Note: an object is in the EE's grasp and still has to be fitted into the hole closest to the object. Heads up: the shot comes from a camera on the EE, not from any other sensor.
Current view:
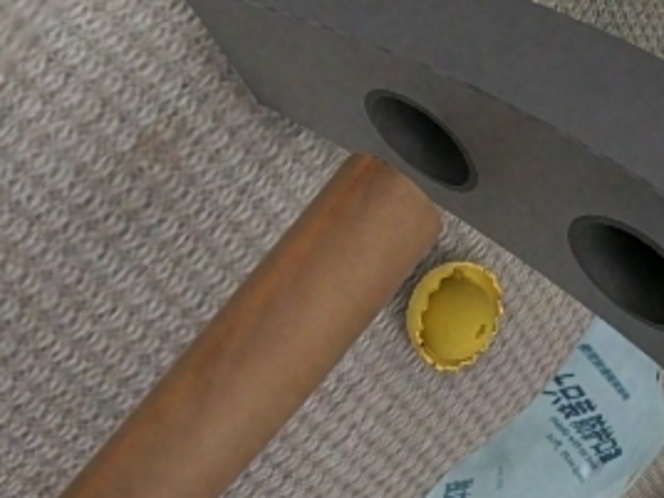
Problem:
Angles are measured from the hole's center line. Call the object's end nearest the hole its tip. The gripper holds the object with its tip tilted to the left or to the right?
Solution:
The tip is tilted to the left.

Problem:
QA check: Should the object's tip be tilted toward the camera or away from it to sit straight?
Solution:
The tip should be tilted 2° toward the camera.

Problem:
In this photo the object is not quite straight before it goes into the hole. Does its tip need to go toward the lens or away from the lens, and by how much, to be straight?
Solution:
Toward the lens, 2°

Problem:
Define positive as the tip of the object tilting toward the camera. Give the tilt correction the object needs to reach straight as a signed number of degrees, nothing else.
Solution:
2

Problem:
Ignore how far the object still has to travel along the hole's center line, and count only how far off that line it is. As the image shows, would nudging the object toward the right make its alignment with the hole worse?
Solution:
Yes

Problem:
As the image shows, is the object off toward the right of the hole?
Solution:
Yes

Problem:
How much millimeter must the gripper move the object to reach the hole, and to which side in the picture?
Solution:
3.5 mm to the left
